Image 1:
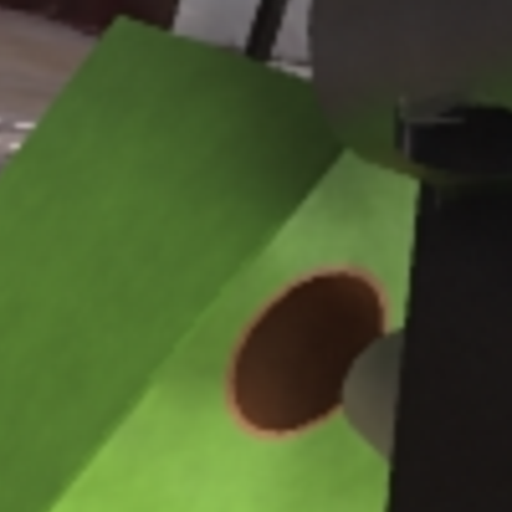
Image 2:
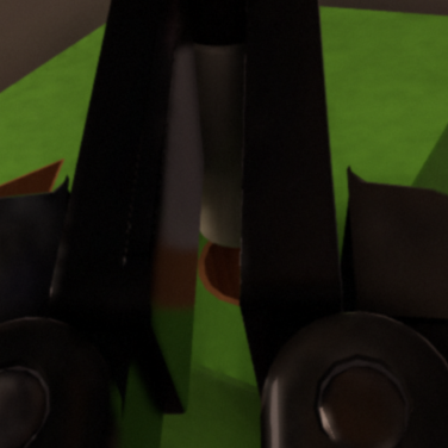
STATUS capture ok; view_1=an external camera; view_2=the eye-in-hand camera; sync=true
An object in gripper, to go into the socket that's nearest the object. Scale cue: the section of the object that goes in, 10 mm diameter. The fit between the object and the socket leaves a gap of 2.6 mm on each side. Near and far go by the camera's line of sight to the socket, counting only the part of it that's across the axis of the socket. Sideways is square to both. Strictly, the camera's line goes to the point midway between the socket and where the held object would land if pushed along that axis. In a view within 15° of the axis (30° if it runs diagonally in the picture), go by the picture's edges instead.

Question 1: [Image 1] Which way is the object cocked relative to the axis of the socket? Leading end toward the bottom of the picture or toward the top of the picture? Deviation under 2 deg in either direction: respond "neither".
Up

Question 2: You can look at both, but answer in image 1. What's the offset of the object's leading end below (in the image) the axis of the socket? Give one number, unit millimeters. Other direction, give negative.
-2.5

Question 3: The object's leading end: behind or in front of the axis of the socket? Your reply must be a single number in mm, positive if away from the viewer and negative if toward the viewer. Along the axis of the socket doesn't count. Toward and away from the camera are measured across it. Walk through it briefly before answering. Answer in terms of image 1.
Image 1: leading end at (394, 377), socket at (310, 355)
Image 2: leading end at (239, 223), socket at (265, 255)
Let g be the gap along the axis, d the offset away from image 1's camera, and s the offset downward in image 1
s ≈ -2.5 mm
In image 1 it looks 5.9 mm out along the axis: 0.78 g + 0.62 d + 0.01 s = 5.9
In image 2 it looks -2.2 mm across the axis (right is positive): -0.82 d + 0.57 s = -2.2
Solving: g = 6.8 mm, d = 0.9 mm
Answer: 0.9

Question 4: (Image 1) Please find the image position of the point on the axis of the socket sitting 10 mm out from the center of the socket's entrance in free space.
(398, 420)

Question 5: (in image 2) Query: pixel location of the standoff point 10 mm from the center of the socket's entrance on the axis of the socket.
(251, 189)

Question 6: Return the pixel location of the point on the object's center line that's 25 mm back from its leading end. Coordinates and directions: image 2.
(227, 27)

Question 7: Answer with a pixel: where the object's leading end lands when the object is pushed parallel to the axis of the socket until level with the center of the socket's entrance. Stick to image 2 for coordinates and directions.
(248, 267)

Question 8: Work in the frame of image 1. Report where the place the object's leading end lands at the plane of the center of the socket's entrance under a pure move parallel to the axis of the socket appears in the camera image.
(335, 336)
